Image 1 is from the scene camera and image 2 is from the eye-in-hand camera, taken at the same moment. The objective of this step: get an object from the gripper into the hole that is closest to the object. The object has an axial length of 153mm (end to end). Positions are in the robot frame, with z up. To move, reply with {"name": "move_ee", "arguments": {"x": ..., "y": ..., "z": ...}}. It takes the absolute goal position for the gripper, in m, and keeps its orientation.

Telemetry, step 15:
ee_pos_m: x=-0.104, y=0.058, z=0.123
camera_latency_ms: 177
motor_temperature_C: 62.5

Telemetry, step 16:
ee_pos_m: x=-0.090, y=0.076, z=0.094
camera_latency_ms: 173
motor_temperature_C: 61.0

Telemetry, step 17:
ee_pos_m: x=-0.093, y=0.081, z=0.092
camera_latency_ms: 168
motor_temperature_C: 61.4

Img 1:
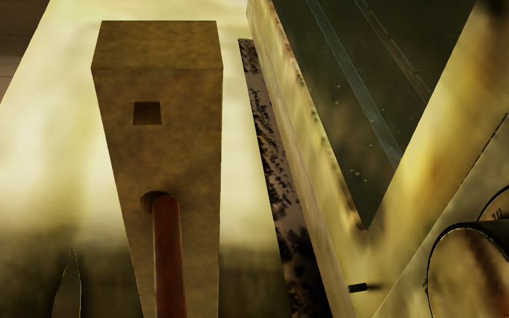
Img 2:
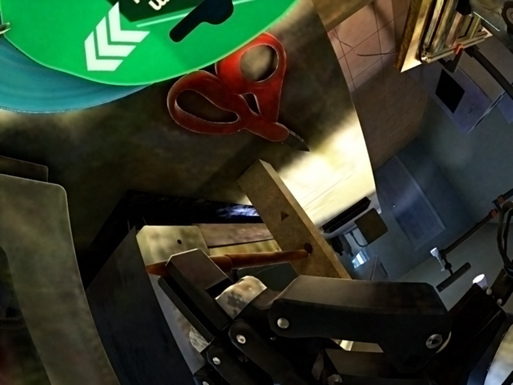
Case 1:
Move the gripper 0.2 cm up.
{"name": "move_ee", "arguments": {"x": -0.093, "y": 0.081, "z": 0.094}}
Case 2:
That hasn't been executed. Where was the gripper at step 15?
x=-0.104, y=0.058, z=0.123
